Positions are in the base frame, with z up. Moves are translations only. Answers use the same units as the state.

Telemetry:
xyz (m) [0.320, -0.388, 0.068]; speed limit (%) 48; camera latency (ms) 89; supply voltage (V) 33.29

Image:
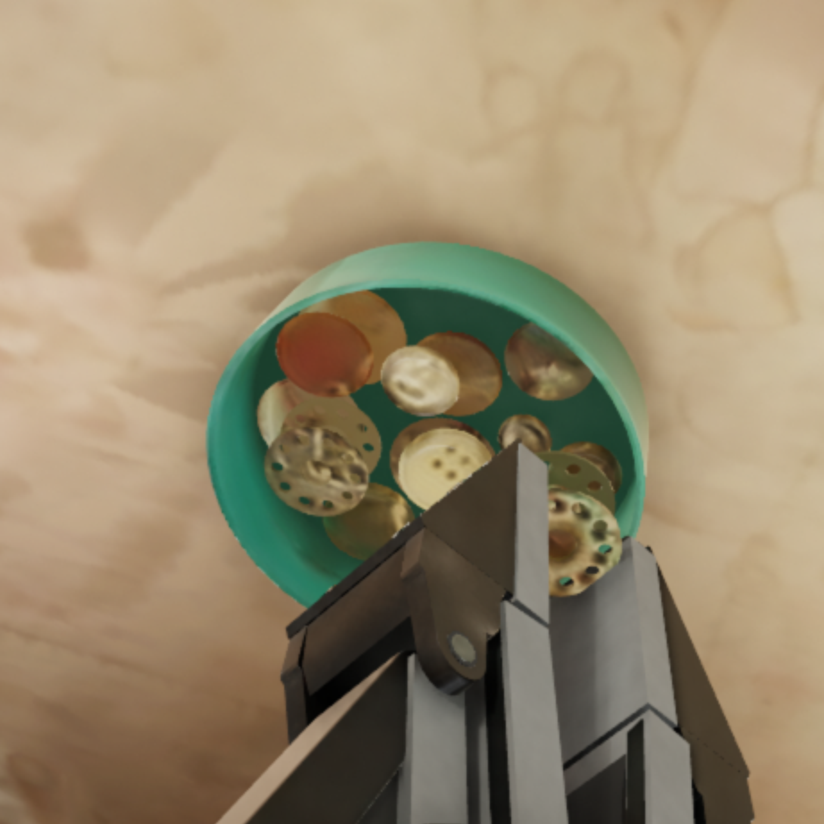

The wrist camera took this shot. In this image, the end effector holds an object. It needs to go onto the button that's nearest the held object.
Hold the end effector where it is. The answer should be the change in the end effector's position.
[0.000, 0.000, 0.000]
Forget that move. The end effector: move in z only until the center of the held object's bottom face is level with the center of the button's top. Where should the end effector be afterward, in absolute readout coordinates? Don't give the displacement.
[0.320, -0.388, 0.028]
